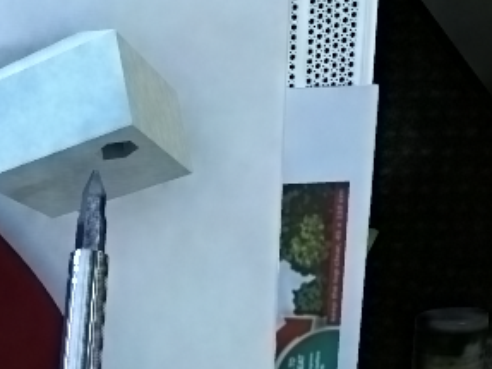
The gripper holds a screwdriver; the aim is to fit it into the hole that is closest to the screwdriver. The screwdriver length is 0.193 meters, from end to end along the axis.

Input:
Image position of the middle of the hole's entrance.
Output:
(116, 150)
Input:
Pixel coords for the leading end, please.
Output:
(96, 171)
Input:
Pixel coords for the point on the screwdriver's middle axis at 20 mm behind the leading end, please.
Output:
(89, 249)
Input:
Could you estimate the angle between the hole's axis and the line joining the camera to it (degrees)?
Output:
66
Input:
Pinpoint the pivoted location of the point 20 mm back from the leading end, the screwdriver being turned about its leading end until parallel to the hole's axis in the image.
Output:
(109, 251)
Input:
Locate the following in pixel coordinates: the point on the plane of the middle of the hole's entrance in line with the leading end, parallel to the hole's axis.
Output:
(94, 161)
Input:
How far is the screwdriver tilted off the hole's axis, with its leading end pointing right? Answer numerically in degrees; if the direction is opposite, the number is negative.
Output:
+12
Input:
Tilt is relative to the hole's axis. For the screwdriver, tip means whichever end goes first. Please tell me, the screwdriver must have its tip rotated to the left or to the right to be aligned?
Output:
To the left.
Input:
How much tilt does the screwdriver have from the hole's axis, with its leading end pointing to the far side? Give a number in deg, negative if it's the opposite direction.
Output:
+5
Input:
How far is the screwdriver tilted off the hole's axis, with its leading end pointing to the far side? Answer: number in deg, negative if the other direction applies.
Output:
+5
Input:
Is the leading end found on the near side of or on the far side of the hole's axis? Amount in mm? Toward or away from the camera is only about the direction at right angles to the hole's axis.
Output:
4.0 mm to the far side
